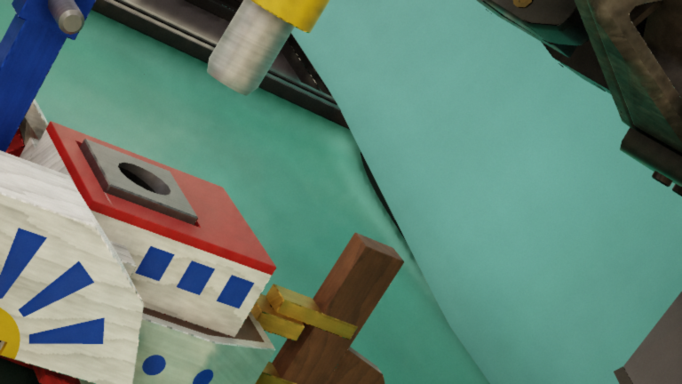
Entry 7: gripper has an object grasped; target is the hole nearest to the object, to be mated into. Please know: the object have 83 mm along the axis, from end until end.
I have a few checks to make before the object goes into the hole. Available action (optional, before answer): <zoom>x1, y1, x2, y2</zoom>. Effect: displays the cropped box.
<zoom>0, 0, 340, 340</zoom>
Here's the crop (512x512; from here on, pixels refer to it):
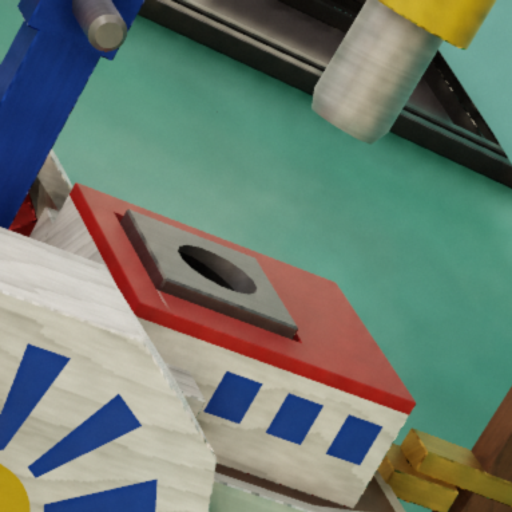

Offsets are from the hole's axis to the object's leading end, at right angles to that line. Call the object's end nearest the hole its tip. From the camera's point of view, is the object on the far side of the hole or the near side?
The near side

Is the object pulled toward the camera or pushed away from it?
pulled

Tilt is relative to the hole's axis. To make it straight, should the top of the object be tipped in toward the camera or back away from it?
It should be tipped 7 degrees in toward the camera.

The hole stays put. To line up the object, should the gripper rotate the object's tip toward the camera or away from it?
Rotate the tip 7° away from the camera.

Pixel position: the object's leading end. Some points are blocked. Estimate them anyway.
(341, 125)

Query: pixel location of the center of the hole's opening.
(217, 269)

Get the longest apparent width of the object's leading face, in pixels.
78 px

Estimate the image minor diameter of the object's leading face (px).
8 px

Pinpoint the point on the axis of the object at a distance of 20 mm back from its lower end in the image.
(405, 20)

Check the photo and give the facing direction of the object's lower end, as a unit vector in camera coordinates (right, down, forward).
[-0.52, 0.84, 0.13]

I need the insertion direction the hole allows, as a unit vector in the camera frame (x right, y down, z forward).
[-0.50, 0.83, 0.25]

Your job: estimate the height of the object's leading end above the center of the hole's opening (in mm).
32.8 mm

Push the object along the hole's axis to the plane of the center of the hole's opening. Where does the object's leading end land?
(246, 292)
